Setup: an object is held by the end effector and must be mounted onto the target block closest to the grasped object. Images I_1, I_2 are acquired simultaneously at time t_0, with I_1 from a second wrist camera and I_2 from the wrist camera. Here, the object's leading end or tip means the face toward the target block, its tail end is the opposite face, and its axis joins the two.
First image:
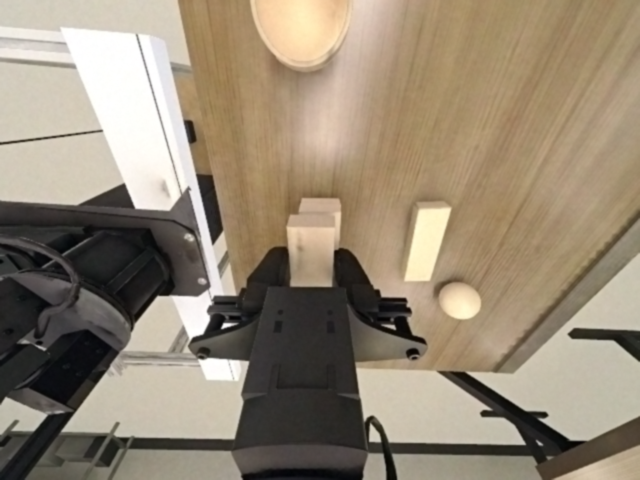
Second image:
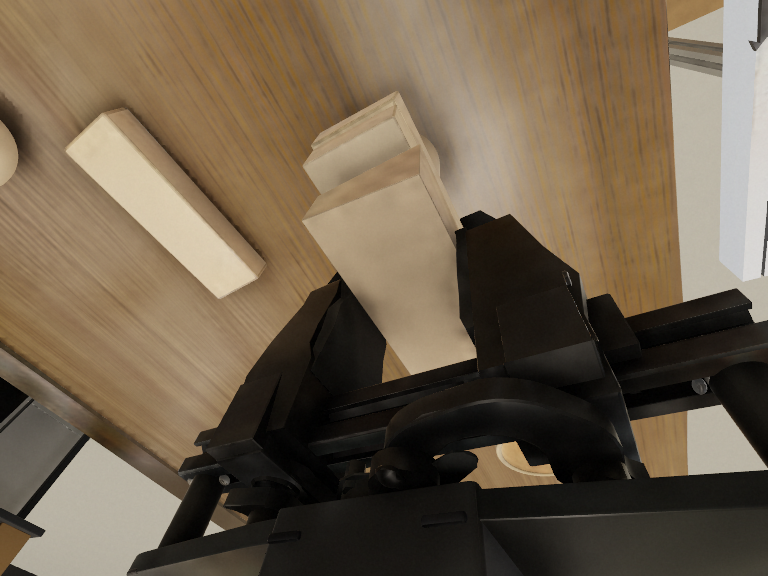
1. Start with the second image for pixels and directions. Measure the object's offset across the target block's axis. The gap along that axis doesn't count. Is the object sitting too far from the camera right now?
Yes

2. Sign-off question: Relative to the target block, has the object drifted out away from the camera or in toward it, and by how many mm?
Out away from the camera, 2.2 mm

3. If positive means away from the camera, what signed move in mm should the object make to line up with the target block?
-2.2 mm

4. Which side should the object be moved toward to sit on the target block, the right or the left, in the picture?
left

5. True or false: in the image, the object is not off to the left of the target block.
True
